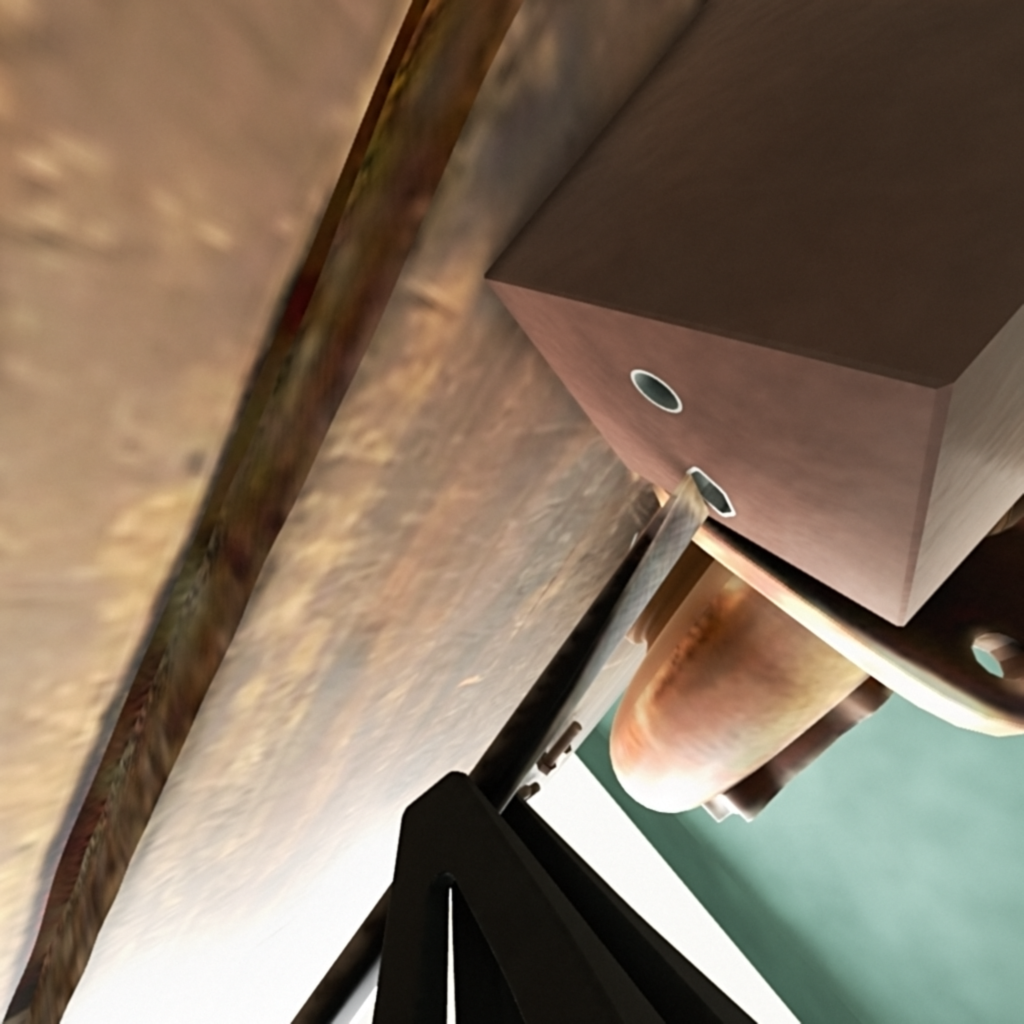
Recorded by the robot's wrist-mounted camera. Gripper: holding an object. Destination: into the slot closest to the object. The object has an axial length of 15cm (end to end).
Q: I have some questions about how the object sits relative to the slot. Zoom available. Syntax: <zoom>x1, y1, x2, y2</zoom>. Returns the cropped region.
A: <zoom>520, 400, 800, 680</zoom>
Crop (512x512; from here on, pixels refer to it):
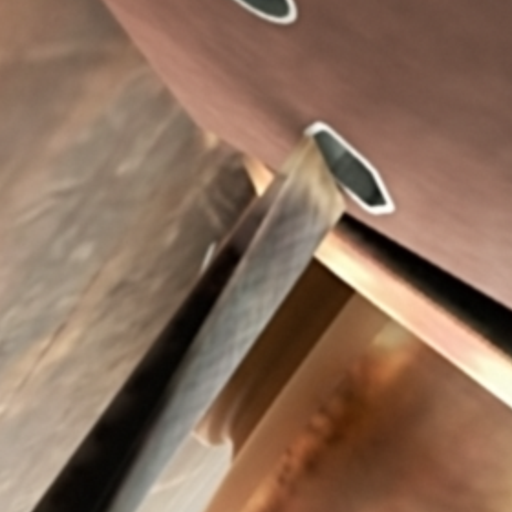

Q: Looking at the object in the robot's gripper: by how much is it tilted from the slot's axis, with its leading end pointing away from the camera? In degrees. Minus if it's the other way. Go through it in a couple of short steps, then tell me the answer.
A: If it were straight, the object would be seen about 77° from end-on
It's seen about 70° from end-on
Its tail end leans 77 - 70 = 7° closer to the camera, so its leading end points farther from the camera
Final answer: 7

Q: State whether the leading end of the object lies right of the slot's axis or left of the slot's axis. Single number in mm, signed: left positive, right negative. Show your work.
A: Leading end at (326, 172), slot at (348, 171)
Gap along the axis ≈ 0.9 mm
Pushed straight in, it lands at (332, 166)
Its miss has a component of 15.8 px left
Scale that way ≈ 9.09 px/mm
Offset = 15.8 / 9.09 = 1.7 mm
Final answer: 1.7

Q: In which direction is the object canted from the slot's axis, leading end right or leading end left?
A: Left

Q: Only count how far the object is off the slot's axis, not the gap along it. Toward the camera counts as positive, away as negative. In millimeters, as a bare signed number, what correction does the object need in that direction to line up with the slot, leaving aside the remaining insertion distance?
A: 2.8

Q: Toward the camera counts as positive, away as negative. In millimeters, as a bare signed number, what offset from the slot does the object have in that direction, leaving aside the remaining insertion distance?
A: -2.8

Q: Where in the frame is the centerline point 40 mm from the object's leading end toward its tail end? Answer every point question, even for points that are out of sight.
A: (126, 453)

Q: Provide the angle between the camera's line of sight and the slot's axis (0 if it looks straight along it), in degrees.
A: 76°

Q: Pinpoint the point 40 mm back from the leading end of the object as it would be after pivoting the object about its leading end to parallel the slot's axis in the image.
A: (105, 430)

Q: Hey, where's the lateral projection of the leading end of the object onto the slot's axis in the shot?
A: (343, 177)

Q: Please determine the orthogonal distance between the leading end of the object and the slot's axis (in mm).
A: 3.3 mm
